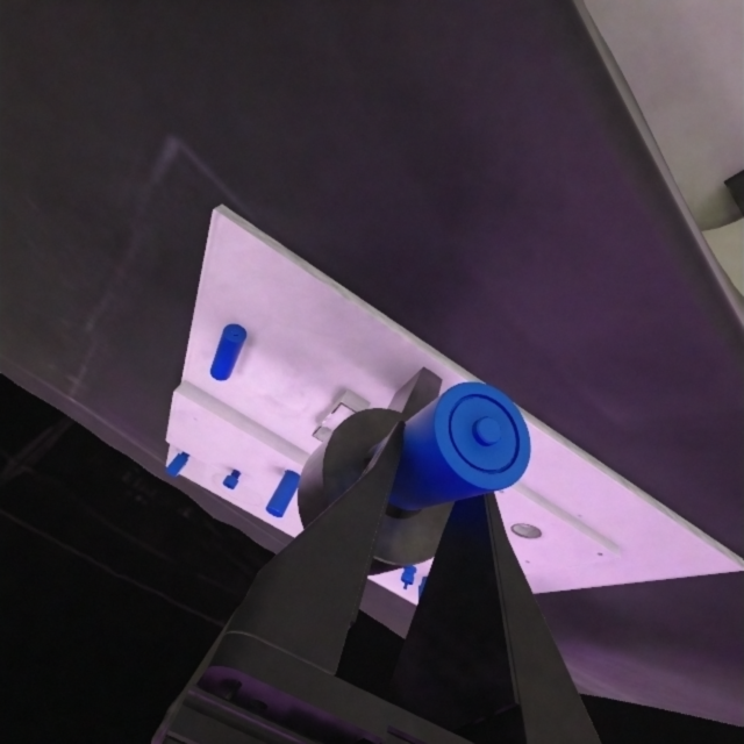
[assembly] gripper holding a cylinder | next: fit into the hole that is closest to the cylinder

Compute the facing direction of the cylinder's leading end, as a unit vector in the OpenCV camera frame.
[-0.31, 0.41, 0.86]
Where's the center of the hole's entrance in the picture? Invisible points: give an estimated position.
(396, 478)
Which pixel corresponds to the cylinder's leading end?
(407, 469)
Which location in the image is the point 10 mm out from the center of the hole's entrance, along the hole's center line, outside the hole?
(408, 470)
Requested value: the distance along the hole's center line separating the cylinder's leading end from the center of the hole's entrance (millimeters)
7.5 mm
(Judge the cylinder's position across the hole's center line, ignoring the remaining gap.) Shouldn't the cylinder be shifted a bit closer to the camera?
Yes
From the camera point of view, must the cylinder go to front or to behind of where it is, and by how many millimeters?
To front, 1.7 mm
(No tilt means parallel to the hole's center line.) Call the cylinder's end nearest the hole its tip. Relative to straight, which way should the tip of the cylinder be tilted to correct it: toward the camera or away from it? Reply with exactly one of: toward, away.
toward
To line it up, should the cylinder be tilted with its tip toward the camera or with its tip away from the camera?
Tilt it 13° with its tip toward the camera.
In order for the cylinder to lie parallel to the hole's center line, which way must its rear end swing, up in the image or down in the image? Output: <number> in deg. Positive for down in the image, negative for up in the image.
-2
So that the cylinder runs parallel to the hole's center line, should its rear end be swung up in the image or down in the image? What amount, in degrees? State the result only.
up, 2°
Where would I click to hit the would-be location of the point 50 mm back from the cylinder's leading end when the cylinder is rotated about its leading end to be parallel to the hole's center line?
(487, 419)
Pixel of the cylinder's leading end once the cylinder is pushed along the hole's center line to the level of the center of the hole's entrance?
(398, 475)
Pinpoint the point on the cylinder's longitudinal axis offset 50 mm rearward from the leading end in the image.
(470, 439)
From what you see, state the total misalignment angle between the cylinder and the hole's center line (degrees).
13°
